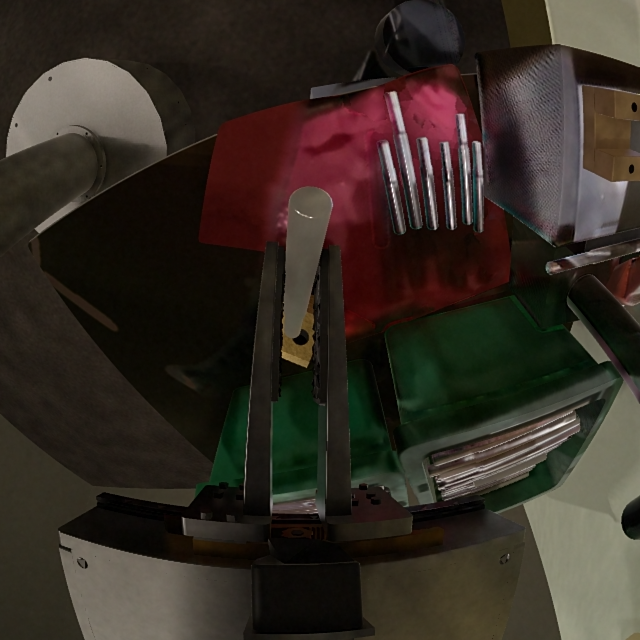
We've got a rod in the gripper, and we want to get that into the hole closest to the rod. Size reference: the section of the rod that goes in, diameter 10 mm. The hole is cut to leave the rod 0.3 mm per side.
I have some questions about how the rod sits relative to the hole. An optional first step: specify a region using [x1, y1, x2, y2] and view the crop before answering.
[240, 290, 340, 390]
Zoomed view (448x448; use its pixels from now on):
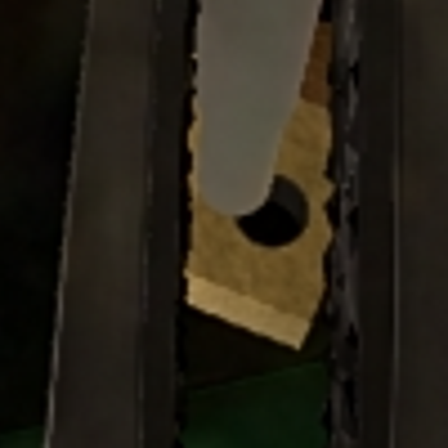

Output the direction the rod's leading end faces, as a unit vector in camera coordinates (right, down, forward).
[-0.12, 0.30, 0.95]

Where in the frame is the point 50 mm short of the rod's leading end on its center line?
(252, 51)

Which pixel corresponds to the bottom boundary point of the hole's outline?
(271, 245)

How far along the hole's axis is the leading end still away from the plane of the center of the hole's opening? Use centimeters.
Hard to tell at this size: about 1.40 to 3.70 cm. A closer look would help.

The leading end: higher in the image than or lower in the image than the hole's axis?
Lower

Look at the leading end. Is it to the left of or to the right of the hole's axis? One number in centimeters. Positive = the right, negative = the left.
-0.64

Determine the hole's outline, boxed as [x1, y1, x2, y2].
[237, 177, 306, 245]

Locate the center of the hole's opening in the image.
(271, 211)

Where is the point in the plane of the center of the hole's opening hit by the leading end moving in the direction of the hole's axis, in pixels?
(228, 223)

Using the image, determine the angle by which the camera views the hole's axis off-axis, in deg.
15.2°

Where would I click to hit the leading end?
(233, 182)

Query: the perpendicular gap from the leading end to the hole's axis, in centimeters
0.67 cm
